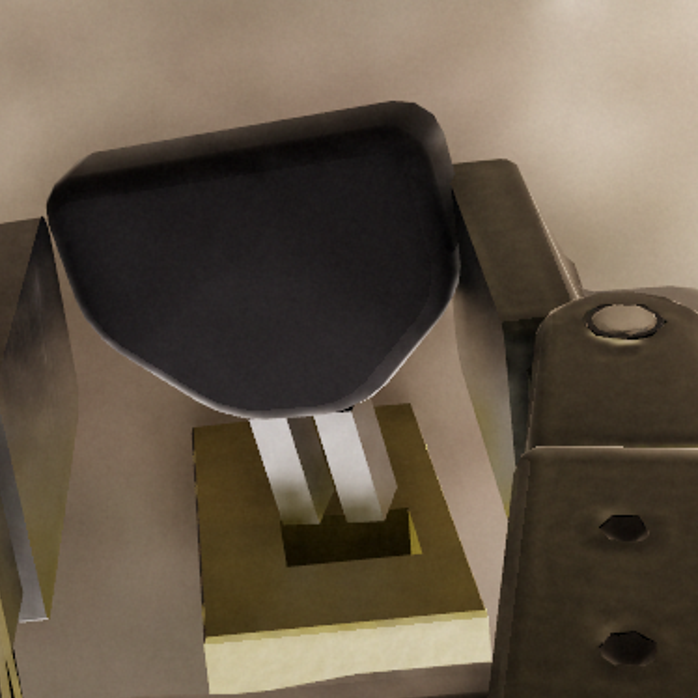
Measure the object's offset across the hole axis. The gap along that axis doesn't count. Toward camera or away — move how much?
1.8 mm toward the camera.
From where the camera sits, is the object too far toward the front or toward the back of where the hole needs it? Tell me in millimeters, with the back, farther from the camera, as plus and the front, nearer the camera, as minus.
+1.8 mm
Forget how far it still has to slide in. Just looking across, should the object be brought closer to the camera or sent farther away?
closer
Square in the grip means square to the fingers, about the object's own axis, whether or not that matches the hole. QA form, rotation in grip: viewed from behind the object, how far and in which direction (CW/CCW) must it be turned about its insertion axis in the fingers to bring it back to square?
19° CCW
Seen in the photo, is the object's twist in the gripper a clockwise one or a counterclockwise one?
It's a clockwise twist.
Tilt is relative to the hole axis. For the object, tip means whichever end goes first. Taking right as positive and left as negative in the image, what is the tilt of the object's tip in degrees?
11°
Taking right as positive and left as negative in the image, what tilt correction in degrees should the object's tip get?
-11°
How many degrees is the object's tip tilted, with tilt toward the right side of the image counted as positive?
11°
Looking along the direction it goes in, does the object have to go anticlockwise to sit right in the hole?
Yes
